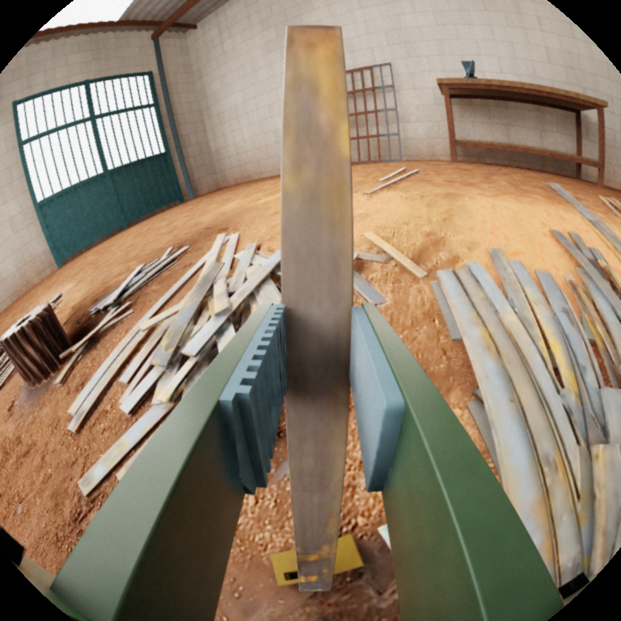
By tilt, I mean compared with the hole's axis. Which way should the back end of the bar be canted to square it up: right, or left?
It should be canted left.

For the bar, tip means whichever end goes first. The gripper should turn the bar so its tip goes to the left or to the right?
So the tip goes to the right.

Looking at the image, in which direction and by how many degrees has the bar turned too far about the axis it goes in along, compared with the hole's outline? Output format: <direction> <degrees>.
clockwise 12

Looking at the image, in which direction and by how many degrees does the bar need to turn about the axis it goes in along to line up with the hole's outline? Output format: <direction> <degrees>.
counterclockwise 12

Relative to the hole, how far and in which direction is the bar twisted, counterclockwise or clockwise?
It's twisted 12° clockwise.

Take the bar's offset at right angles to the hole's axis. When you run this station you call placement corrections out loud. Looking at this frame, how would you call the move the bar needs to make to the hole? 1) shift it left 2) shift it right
1

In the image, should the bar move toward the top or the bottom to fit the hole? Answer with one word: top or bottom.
top

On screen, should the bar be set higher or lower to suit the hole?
higher

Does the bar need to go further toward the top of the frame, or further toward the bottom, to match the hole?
Further toward the top

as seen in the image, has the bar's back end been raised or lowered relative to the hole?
it's been raised.

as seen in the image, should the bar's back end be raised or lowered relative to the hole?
it should be lowered.
